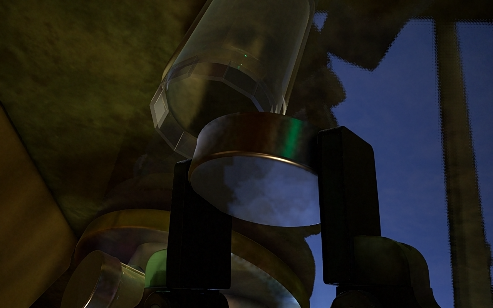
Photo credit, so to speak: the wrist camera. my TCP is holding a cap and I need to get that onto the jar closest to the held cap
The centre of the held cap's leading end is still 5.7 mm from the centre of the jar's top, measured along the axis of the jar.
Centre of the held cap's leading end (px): (271, 157)
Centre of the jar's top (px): (209, 126)
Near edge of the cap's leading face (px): (295, 116)
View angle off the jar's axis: 46.0 deg
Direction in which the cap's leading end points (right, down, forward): [0.20, -0.84, 0.49]
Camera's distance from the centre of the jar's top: 13.9 cm
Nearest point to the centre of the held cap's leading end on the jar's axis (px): (204, 138)
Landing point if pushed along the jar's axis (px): (275, 144)

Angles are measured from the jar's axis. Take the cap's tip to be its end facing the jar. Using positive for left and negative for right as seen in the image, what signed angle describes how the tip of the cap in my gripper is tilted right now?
5.4°

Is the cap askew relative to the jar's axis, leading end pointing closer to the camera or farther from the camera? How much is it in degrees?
Closer, 12.5 deg
